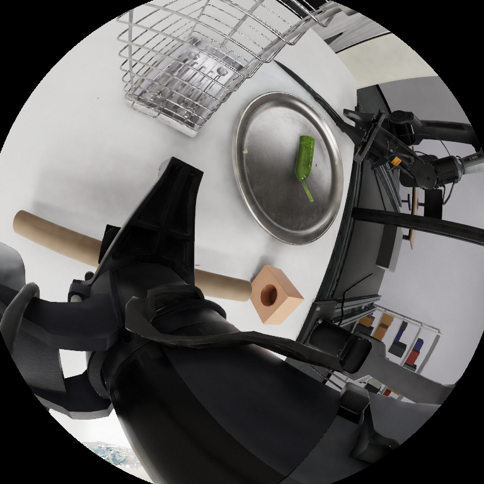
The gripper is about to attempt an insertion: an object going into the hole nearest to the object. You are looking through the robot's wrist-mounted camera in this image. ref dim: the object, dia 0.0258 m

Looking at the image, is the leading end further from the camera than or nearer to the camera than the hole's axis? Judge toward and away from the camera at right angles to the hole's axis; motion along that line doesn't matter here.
further
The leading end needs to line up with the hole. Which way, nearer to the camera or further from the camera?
nearer
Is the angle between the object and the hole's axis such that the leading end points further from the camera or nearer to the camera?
nearer
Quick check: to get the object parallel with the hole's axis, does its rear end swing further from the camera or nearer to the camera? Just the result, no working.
nearer
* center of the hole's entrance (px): [268, 295]
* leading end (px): [246, 291]
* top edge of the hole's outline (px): [270, 284]
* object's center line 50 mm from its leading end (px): [207, 284]
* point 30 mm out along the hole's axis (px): [250, 291]
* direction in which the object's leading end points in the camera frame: [0.84, 0.28, 0.47]
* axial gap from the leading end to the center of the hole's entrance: 33.3 mm
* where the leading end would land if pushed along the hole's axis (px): [266, 295]
